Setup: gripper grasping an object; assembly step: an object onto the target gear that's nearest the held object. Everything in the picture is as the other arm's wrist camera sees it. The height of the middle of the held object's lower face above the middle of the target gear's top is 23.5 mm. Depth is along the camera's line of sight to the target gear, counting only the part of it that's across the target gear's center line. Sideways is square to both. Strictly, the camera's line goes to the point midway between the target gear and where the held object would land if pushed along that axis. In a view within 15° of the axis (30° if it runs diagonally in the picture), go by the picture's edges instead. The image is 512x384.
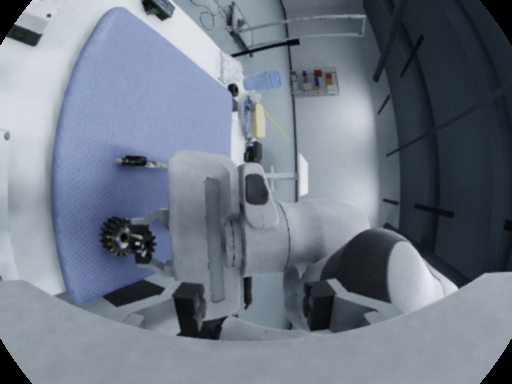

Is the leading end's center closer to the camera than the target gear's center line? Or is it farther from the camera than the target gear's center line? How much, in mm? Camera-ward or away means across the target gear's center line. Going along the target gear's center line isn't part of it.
closer, 1.7 mm
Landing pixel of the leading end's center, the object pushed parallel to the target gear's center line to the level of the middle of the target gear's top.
x=123, y=238
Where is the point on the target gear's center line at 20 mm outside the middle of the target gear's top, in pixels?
x=133, y=240
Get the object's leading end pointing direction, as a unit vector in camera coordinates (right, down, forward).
[-0.96, 0.01, 0.27]
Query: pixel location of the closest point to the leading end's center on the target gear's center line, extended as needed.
x=135, y=240
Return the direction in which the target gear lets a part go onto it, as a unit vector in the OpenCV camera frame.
[-0.94, 0.00, 0.33]
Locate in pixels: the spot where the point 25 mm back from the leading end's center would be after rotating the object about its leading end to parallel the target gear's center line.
x=146, y=244
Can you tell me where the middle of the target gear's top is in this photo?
x=124, y=237
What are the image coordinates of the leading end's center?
x=133, y=241
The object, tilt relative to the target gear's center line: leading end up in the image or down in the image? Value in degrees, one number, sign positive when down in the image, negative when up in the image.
2
